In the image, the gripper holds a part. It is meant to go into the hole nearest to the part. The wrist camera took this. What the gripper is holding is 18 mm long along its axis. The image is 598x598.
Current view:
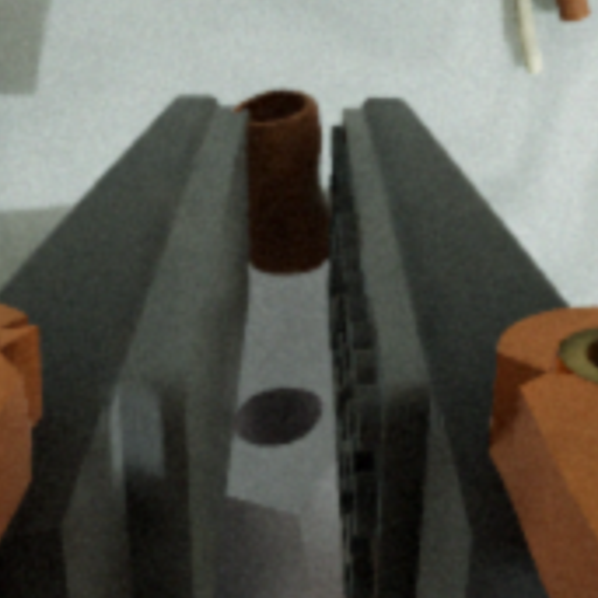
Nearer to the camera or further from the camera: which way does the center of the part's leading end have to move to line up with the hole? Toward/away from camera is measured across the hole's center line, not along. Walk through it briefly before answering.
Leading end at (293, 258), hole at (278, 416)
Gap along the axis ≈ 24.9 mm
Pushed straight in, it lands at (319, 435)
Its miss has a component of 25.7 px nearer to the camera
Scale that way ≈ 5.75 px/mm
Offset = 25.7 / 5.75 = 4.5 mm
Final answer: further
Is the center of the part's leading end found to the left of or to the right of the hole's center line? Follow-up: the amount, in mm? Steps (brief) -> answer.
Leading end at (293, 258), hole at (278, 416)
Gap along the axis ≈ 24.9 mm
Pushed straight in, it lands at (319, 435)
Its miss has a component of 37.2 px to the right
Scale that way ≈ 8.55 px/mm
Offset = 37.2 / 8.55 = 4.4 mm
Final answer: 4.4 mm right
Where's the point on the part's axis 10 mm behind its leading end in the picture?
(282, 174)
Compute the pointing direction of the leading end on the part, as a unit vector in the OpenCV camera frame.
[0.09, 0.81, 0.58]
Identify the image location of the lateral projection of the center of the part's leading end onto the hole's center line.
(248, 241)
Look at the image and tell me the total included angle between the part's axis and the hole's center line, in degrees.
1
